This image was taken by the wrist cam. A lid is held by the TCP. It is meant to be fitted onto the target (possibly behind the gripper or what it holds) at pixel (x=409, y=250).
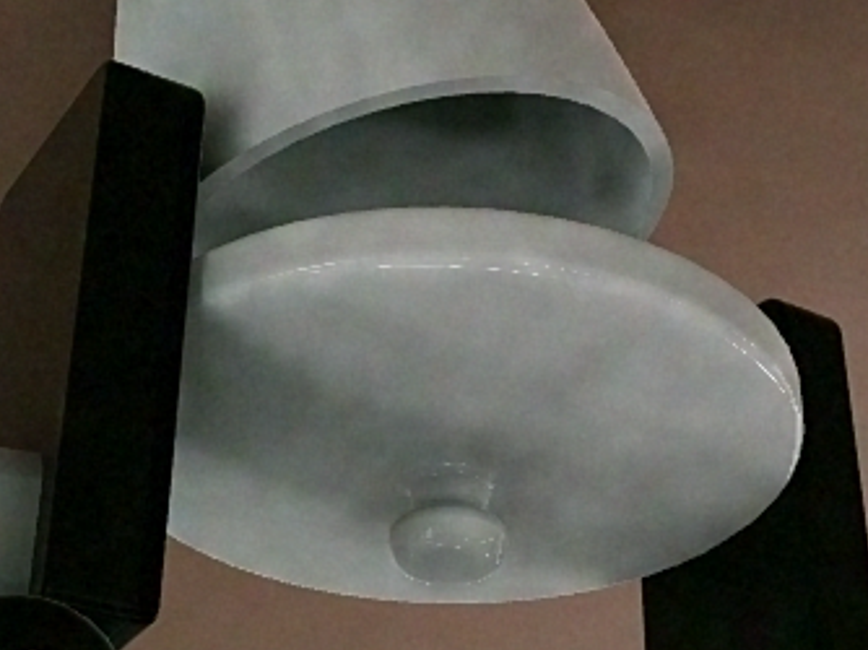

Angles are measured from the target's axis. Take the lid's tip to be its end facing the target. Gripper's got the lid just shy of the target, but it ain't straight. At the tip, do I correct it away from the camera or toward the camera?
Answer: Toward
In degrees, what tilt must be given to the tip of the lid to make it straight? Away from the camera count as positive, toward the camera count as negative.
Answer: -7°
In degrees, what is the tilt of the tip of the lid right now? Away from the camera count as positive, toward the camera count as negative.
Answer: +7°
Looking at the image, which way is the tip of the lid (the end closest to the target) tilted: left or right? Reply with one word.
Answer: right
